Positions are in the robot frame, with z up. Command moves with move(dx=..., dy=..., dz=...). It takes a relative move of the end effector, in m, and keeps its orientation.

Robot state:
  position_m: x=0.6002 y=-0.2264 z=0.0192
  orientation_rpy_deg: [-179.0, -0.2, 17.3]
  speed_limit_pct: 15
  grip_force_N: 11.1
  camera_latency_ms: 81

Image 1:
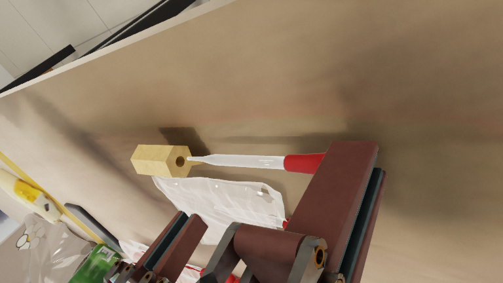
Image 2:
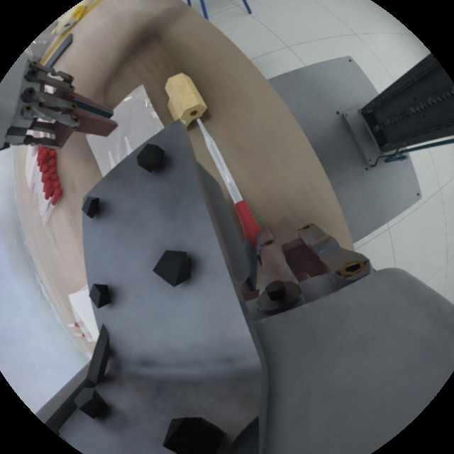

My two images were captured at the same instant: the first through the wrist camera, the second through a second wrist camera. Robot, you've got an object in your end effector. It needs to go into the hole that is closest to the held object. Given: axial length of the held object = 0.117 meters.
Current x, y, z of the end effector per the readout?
x=0.6002 y=-0.2264 z=0.0192
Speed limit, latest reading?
15%
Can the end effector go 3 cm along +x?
move(dx=0.0300, dy=0.0000, dz=0.0000)
